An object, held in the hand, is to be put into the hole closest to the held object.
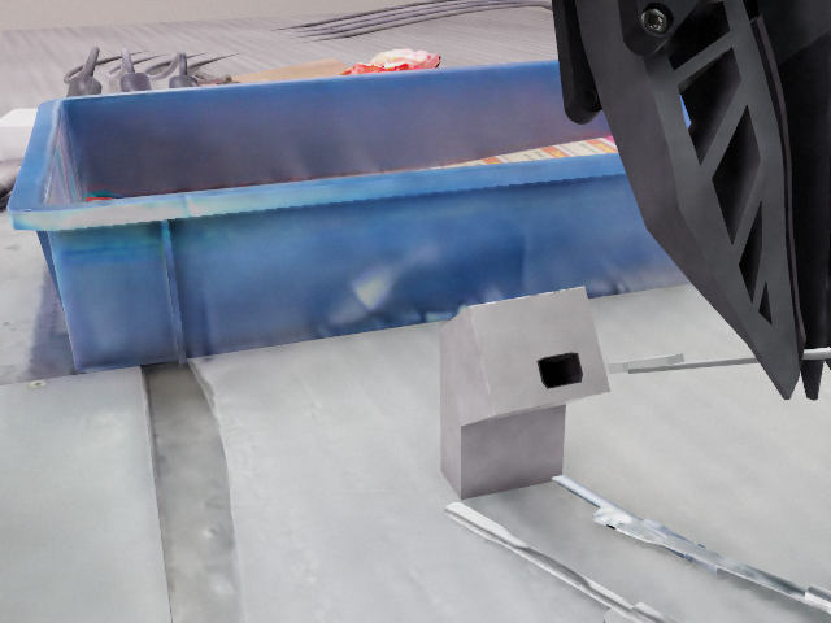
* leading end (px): (615, 367)
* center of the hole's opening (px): (560, 370)
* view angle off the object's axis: 27°
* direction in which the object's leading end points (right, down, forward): [-0.25, 0.10, 0.96]
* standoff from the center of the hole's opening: 27.2 mm
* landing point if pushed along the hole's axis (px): (575, 380)

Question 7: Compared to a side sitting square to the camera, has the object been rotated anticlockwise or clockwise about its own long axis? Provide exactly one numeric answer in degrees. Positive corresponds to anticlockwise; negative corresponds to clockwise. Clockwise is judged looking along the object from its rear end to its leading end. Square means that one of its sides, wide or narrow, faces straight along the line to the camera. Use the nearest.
+6

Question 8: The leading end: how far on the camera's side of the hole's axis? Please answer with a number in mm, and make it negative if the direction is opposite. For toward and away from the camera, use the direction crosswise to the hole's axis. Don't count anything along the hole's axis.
-3.3

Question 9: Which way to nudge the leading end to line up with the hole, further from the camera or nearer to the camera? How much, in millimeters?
nearer, 3.3 mm

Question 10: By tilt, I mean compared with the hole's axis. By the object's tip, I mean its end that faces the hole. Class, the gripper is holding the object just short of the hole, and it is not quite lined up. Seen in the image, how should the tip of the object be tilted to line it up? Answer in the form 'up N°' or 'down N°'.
down 6°

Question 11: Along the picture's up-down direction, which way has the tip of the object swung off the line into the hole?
Upward

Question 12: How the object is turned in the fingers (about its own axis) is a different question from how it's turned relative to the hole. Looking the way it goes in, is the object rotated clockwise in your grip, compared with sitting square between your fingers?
No

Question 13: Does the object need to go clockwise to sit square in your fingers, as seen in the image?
Yes
